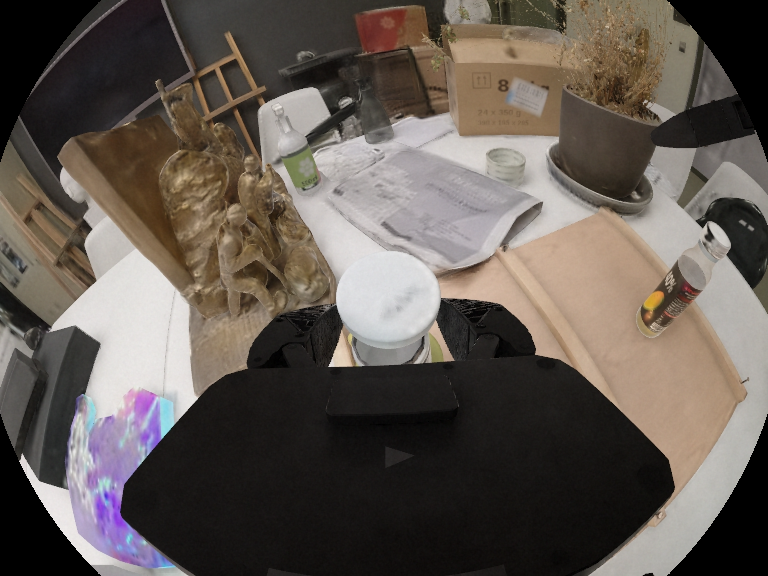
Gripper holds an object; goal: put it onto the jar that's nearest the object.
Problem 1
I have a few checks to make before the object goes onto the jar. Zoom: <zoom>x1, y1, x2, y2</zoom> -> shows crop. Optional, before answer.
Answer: <zoom>320, 220, 500, 400</zoom>
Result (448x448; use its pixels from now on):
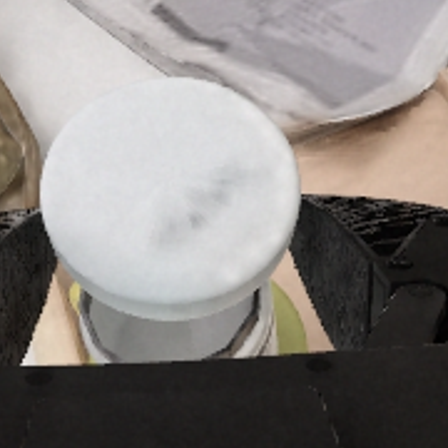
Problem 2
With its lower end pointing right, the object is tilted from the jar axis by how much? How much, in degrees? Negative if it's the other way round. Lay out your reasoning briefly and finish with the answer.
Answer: Lower end at (170, 200)
10 mm back along its center line: (169, 179)
If it were straight, that would be at (163, 176)
The difference has a component of 5.3 px right
At about 4.46 px/mm, that's 5.3 / 4.46 = 1.2 mm
Its tail end leans asin(1.2 / 10) = 7° that way, so its lower end points left
Final answer: -7
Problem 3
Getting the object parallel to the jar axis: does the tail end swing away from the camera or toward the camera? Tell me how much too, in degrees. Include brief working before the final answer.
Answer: Lower end at (170, 200)
10 mm back along its center line: (169, 179)
If it were straight, that would be at (163, 176)
The difference has a component of 4.6 px toward the camera
At about 3.59 px/mm, that's 4.6 / 3.59 = 1.3 mm
Its tail end leans asin(1.3 / 10) = 7° that way, so its lower end points away from the camera
Final answer: Away, 7°
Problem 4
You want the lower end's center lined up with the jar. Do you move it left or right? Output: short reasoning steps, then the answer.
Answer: Lower end at (170, 200), jar at (167, 287)
Gap along the axis ≈ 39.3 mm
Pushed straight on, it lands at (194, 275)
Its miss has a component of 29.7 px right
Scale that way ≈ 3.53 px/mm
Offset = 29.7 / 3.53 = 8.4 mm
Final answer: Left
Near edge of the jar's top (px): (196, 369)
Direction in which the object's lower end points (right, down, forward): [0.04, 0.51, 0.86]
